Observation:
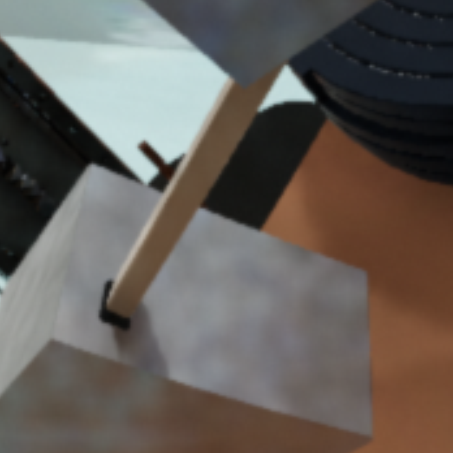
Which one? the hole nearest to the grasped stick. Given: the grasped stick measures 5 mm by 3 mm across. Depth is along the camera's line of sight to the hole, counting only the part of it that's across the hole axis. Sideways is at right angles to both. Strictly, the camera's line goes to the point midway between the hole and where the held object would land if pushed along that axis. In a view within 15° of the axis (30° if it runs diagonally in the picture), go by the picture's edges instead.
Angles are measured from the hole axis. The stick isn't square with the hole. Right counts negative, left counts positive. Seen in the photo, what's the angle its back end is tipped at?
7°
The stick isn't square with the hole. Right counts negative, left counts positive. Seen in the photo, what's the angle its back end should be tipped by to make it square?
-7°
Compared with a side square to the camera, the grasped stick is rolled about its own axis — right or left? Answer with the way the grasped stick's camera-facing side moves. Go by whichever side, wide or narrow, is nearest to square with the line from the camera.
right
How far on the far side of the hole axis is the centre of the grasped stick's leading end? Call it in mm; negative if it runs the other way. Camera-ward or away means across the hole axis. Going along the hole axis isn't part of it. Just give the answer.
+1
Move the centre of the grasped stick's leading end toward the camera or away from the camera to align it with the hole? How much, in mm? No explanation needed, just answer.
toward, 1 mm
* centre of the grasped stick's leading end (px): [123, 296]
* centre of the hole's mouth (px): [117, 304]
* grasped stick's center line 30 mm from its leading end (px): [227, 119]
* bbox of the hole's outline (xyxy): [98, 278, 136, 331]
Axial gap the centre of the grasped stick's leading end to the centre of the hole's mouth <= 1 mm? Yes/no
yes
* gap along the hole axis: 1 mm
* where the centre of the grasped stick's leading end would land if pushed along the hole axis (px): [121, 298]
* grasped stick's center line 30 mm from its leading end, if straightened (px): [264, 141]
